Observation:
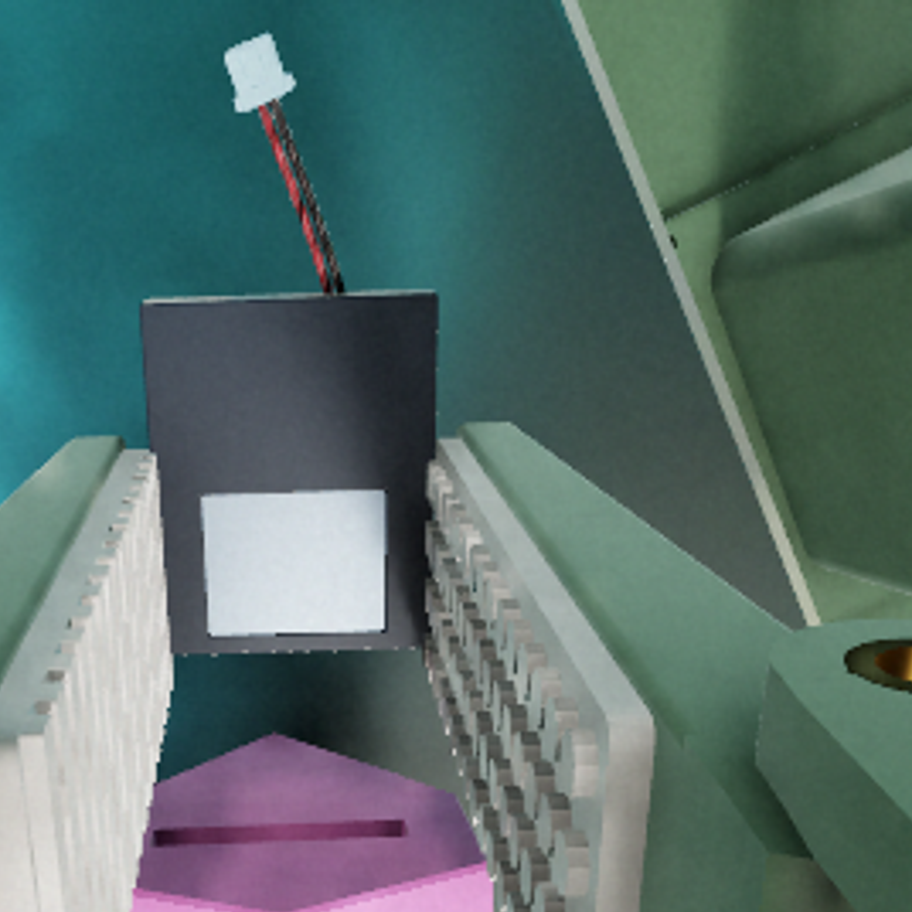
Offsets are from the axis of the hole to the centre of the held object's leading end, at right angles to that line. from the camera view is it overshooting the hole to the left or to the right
to the right

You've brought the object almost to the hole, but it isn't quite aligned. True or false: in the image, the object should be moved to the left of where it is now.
True

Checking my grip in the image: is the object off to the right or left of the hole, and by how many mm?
Right, 2.4 mm

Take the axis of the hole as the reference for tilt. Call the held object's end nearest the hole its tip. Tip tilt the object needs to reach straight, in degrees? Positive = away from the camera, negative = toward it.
-9°

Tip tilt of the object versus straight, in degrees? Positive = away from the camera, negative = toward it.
+9°

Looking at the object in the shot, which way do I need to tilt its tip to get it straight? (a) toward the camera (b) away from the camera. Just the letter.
a

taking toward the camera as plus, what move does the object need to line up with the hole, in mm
-3.3 mm
